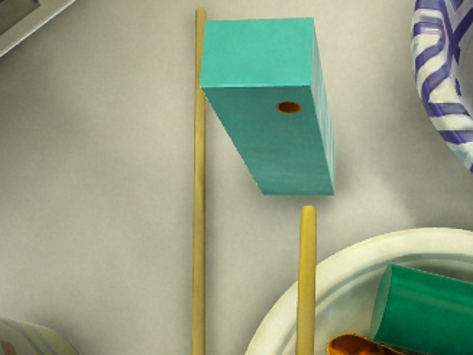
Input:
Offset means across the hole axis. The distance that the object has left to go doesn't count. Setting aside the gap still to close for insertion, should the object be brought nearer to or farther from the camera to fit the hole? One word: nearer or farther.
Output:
nearer
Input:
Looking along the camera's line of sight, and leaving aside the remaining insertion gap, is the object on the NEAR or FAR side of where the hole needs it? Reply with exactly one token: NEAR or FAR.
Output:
FAR
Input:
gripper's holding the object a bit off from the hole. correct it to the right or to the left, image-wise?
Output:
to the left
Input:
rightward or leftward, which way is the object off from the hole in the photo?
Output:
rightward
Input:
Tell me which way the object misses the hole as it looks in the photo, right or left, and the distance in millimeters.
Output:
Right, 7.1 millimeters
